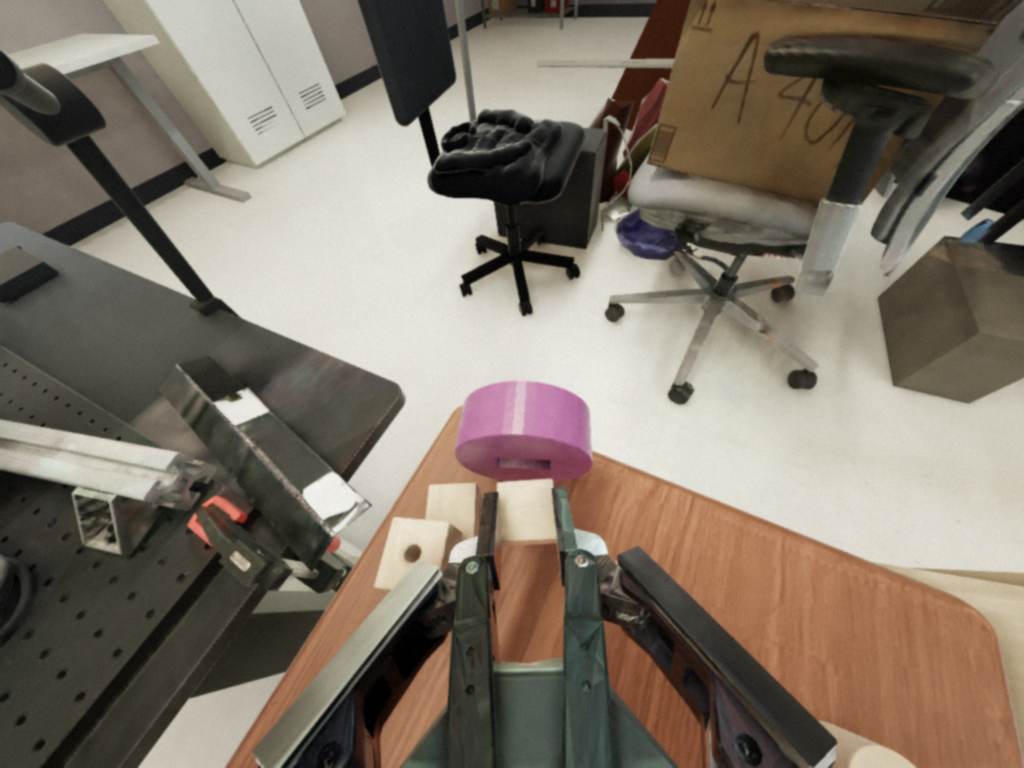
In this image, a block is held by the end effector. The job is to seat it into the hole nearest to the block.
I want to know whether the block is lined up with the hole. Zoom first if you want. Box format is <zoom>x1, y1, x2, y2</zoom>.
<zoom>450, 440, 570, 560</zoom>
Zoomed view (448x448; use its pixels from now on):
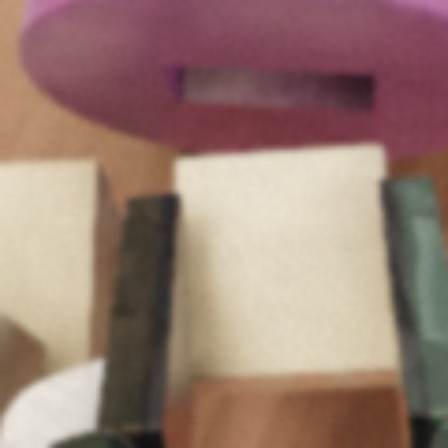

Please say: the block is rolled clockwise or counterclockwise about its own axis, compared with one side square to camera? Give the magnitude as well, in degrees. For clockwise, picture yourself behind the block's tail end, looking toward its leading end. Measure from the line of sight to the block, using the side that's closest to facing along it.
Counterclockwise, 3 degrees
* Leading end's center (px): (281, 164)
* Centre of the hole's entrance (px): (270, 88)
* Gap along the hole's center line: 11.9 mm

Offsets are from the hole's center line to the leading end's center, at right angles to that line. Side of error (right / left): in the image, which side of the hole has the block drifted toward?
Right

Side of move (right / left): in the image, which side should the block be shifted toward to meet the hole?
Left
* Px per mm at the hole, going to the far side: 2.2
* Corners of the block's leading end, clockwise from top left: (173, 156), (383, 141), (383, 171), (186, 185)
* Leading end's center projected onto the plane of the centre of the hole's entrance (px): (286, 85)

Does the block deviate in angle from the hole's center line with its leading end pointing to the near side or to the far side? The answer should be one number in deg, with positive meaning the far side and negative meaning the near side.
1
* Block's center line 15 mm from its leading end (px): (288, 272)
